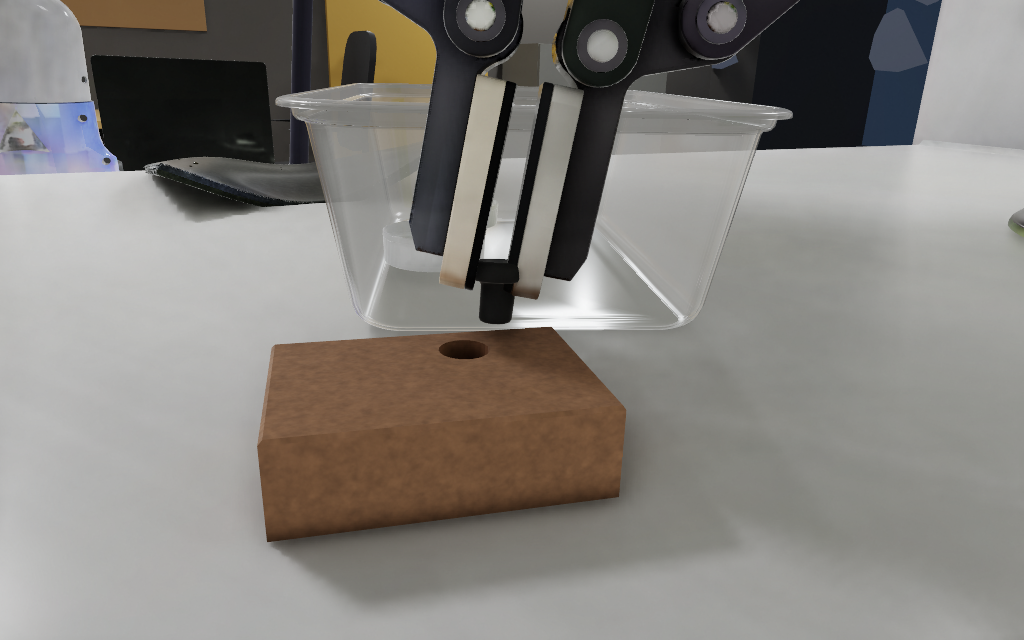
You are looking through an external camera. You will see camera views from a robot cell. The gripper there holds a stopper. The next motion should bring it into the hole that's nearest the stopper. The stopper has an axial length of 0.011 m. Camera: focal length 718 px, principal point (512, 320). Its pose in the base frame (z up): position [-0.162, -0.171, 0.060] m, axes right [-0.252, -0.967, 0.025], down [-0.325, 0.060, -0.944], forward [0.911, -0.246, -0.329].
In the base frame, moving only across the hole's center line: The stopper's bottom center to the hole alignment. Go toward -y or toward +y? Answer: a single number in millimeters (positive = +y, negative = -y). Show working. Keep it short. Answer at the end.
Move to the right ≈ -5.3 mm, along [-0.22, -0.98, 0.00]
Move further from the camera ≈ -6.7 mm, along [0.98, -0.22, 0.00]
y: -5.3 × -0.98 + -6.7 × -0.22 = 6.7 mm
Final answer: 6.7
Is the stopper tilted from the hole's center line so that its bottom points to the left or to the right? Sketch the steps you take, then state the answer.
Bottom at (494, 322)
10 mm back along its center line: (499, 267)
If it were straight, that would be at (495, 268)
The difference has a component of 4.1 px to the right
At about 5.65 px/mm, that's 4.1 / 5.65 = 0.7 mm
Its rear end leans asin(0.7 / 10) = 4° that way, so its bottom points to the left
Final answer: left
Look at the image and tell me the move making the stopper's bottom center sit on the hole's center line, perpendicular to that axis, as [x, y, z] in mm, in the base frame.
[-5.4, 6.6, 0.0]
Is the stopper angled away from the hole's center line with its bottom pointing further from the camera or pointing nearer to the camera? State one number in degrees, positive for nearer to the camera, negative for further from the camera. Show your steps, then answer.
Bottom at (494, 322)
10 mm back along its center line: (499, 267)
If it were straight, that would be at (495, 268)
The difference has a component of 2.2 px further from the camera
At about 1.49 px/mm, that's 2.2 / 1.49 = 1.5 mm
Its rear end leans asin(1.5 / 10) = 9° that way, so its bottom points nearer to the camera
Final answer: 9
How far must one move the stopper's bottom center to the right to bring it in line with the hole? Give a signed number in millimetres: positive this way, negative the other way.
-5.3
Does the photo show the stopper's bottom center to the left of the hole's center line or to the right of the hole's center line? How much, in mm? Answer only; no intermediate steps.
right, 5.3 mm
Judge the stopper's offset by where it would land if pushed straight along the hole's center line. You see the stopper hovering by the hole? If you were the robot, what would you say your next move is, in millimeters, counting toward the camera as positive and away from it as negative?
+6.7 mm
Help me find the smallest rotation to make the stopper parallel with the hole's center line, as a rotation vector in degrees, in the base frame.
[-6, -7, 0]
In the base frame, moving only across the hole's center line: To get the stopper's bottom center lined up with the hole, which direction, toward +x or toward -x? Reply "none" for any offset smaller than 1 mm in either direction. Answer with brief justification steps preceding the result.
Move to the right ≈ -5.3 mm, along [-0.22, -0.98, 0.00]
Move further from the camera ≈ -6.7 mm, along [0.98, -0.22, 0.00]
x: -5.3 × -0.22 + -6.7 × 0.98 = -5.4 mm
Final answer: -x
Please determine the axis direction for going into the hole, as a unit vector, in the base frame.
[0.00, 0.00, -1.00]
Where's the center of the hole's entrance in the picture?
(464, 349)
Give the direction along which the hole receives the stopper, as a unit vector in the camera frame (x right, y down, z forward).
[-0.03, 0.94, 0.33]
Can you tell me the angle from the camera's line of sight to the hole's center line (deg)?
68 degrees
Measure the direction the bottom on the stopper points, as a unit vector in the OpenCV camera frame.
[-0.09, 0.98, 0.19]
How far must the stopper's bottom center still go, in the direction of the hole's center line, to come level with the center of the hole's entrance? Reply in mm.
2.6 mm
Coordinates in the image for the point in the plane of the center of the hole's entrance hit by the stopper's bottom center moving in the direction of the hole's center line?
(494, 335)
